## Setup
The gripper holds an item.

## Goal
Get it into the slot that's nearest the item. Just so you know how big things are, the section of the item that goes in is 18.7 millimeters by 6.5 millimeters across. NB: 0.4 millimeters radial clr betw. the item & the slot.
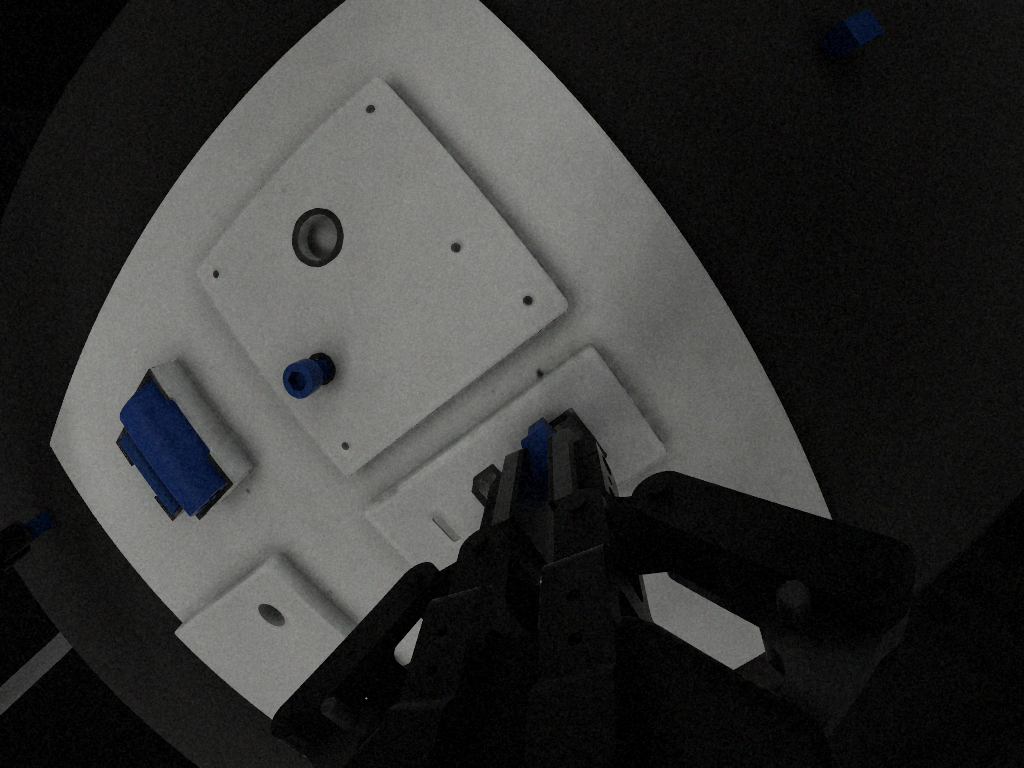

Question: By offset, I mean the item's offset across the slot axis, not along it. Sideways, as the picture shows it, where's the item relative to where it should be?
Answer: Too far left
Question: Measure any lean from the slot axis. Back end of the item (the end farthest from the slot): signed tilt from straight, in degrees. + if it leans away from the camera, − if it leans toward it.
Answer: 6°
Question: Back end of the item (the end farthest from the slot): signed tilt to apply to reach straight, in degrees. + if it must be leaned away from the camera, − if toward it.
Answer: -6°
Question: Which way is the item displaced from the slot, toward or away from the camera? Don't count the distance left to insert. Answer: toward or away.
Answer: toward
